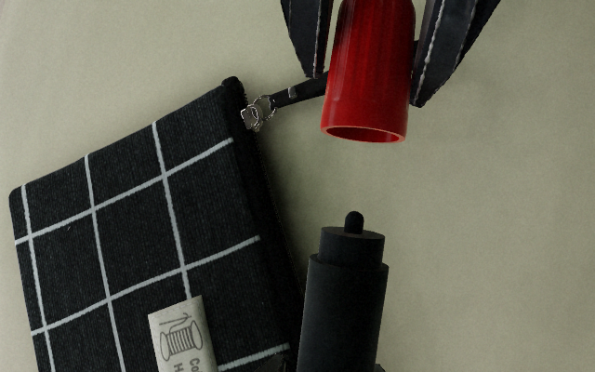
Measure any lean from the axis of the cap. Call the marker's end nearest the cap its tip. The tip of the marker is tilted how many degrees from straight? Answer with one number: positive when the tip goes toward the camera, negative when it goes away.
+10°

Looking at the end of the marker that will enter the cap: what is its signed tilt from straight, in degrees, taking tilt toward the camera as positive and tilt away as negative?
10°

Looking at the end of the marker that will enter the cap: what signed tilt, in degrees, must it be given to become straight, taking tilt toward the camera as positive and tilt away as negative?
-10°

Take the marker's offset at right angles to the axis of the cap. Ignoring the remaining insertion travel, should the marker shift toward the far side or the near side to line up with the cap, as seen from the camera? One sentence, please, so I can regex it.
It should shift toward the near side.
